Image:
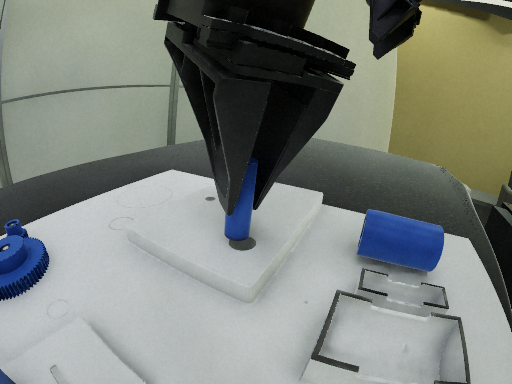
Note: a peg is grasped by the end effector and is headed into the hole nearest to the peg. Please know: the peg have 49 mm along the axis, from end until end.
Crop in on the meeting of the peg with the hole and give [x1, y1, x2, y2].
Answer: [180, 190, 280, 290]
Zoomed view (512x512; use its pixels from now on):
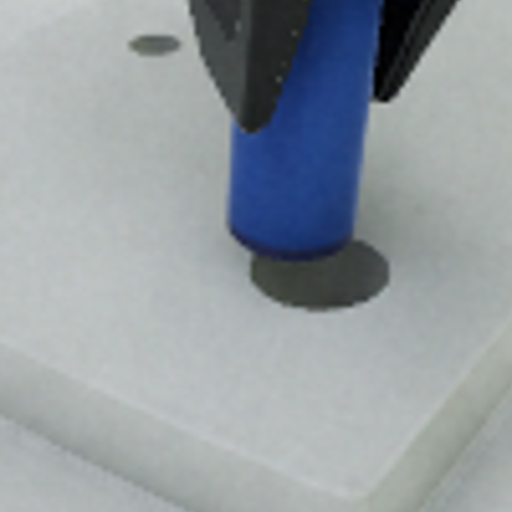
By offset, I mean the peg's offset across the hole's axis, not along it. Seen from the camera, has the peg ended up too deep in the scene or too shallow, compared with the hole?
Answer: Too deep
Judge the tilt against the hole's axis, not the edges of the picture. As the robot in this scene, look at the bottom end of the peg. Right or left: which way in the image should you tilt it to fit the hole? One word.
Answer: right
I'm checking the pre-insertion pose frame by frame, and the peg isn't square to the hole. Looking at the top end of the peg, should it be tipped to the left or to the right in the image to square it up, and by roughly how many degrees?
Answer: To the left, about 3°
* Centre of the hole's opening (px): [319, 269]
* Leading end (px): [290, 226]
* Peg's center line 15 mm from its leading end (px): [298, 122]
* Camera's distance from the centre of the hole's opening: 14.7 cm
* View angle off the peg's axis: 55°
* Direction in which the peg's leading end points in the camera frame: [-0.10, 0.90, 0.42]
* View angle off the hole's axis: 56°
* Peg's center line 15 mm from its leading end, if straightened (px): [291, 118]
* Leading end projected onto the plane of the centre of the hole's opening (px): [290, 239]
